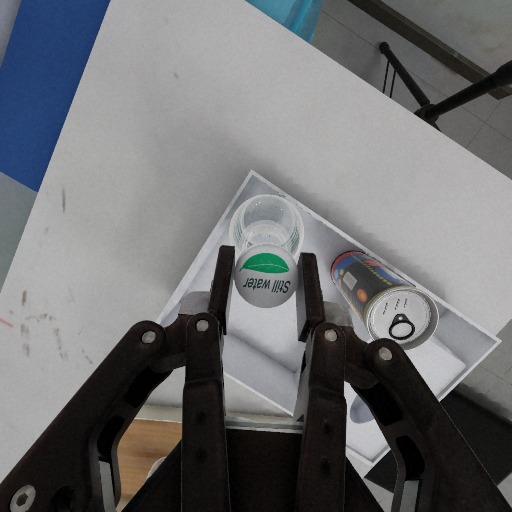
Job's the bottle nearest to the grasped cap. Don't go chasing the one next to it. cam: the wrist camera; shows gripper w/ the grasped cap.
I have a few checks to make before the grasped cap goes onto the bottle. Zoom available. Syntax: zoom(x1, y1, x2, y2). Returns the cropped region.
zoom(200, 200, 350, 350)
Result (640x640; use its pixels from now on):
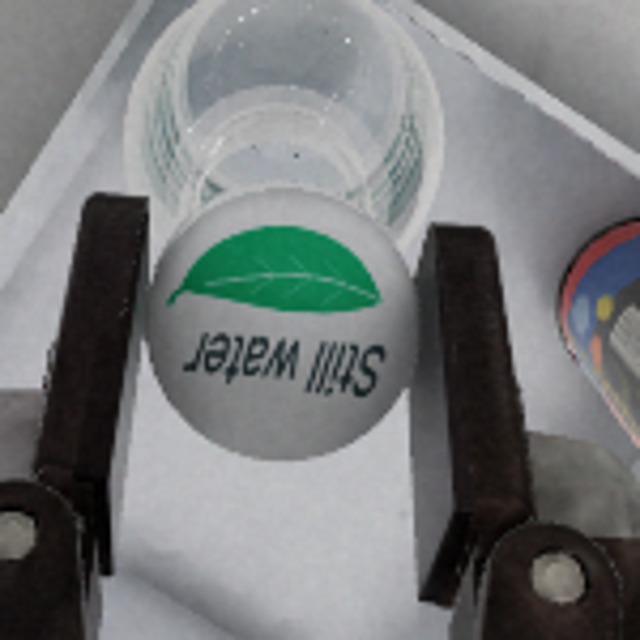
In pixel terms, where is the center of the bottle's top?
(274, 224)
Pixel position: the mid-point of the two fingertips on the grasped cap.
(284, 259)
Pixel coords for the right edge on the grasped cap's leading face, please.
(408, 310)
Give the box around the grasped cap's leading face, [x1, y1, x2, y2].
[149, 179, 408, 437]
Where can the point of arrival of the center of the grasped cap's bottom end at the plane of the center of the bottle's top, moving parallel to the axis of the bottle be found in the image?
(279, 297)
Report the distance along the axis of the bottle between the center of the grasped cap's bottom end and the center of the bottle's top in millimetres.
Unclear when looking along the axis: roughly 0 to 13 mm. A side view would help.
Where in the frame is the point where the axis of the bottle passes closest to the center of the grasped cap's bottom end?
(273, 234)
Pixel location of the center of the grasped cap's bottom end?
(279, 309)
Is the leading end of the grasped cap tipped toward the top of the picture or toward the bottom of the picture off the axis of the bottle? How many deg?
9 degrees down
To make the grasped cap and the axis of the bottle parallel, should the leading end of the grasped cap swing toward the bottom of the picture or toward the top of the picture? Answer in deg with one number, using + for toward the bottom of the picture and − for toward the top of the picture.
-9
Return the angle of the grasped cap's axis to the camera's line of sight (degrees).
8
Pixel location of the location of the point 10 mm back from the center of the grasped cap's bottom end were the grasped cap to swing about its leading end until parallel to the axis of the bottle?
(277, 334)
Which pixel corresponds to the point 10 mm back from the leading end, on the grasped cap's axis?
(281, 320)
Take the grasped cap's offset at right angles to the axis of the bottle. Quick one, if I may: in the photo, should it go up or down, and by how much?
Up, 9.6 mm
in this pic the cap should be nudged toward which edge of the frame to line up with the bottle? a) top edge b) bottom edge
a
